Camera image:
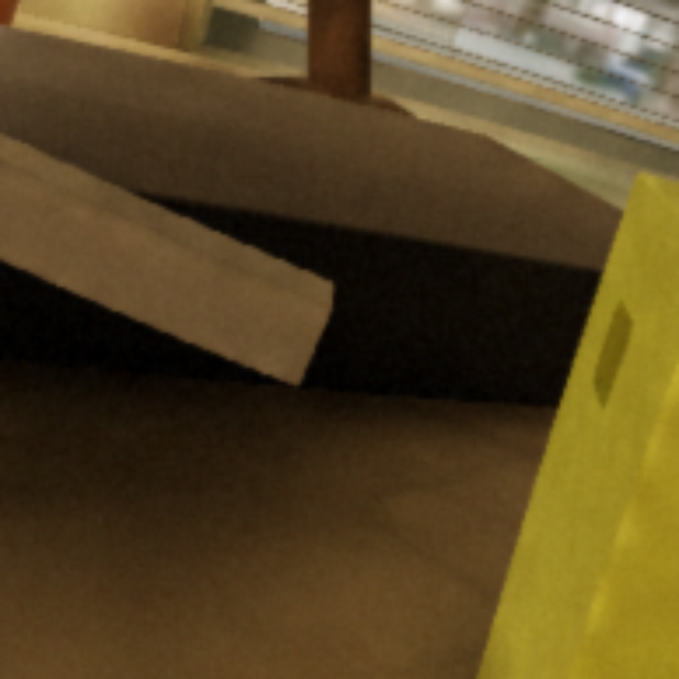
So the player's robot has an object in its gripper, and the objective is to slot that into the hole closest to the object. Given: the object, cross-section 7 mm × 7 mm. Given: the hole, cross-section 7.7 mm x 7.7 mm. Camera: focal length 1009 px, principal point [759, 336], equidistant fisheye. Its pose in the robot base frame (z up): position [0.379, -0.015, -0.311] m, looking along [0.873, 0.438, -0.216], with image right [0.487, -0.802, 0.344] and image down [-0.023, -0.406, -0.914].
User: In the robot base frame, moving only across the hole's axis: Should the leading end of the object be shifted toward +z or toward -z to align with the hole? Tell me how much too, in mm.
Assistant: +z, 4.3 mm

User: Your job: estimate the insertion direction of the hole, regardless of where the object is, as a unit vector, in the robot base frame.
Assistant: [0.74, -0.67, 0.00]

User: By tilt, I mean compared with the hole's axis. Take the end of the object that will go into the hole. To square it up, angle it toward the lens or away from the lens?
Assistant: Toward the lens

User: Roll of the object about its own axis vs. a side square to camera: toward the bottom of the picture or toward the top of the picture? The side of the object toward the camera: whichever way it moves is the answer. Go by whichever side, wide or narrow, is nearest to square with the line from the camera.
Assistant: down

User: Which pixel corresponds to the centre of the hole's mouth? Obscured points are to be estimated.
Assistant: [611, 353]

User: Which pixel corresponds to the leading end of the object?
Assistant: [315, 333]

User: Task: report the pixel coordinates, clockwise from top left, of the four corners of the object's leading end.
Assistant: [334, 278], [331, 311], [296, 391], [301, 353]

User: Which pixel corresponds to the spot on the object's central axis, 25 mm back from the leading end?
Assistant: [24, 206]

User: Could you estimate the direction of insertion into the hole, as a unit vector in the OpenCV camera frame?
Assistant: [0.90, 0.25, 0.36]

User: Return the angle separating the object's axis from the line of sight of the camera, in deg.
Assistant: 84°

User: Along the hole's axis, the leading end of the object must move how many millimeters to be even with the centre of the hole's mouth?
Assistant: 23.1 mm

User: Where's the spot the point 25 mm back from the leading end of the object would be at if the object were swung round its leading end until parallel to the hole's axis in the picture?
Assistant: [24, 250]

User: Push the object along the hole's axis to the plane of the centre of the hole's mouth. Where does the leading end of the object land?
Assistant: [597, 407]
